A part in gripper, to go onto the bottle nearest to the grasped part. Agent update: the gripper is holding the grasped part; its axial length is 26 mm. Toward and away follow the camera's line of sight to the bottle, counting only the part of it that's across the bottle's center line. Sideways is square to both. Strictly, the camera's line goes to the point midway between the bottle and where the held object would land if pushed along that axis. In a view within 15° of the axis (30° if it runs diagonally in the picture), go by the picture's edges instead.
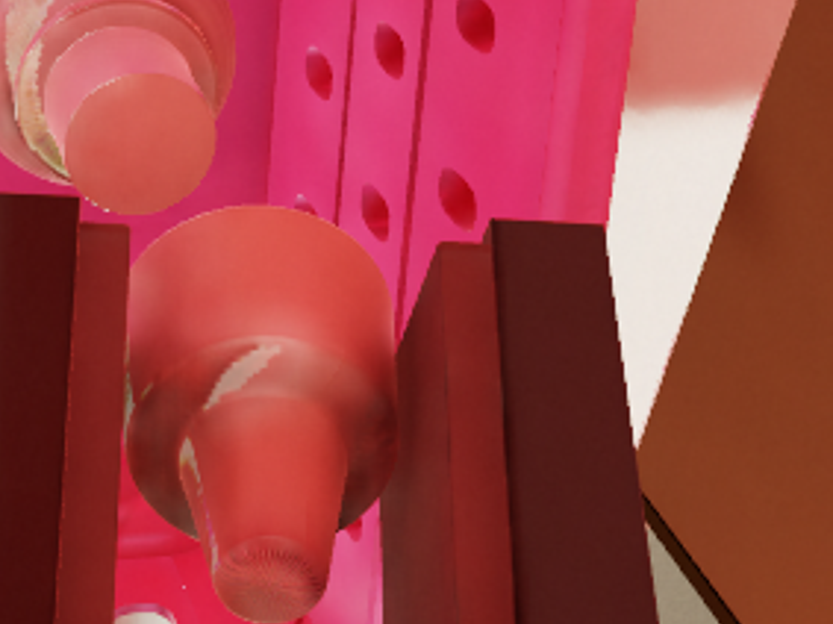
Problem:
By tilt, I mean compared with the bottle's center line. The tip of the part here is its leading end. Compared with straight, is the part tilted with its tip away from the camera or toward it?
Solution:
It's tilted with its tip toward the camera.
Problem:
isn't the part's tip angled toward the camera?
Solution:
yes
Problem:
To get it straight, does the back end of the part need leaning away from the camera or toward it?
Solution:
Toward the camera
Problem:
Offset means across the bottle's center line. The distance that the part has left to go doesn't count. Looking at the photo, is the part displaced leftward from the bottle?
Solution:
No
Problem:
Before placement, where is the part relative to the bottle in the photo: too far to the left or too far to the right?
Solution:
It's too far to the right.
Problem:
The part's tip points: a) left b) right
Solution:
b
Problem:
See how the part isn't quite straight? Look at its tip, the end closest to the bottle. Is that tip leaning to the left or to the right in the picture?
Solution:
Right
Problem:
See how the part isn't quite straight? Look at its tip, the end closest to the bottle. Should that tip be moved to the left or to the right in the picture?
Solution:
Left
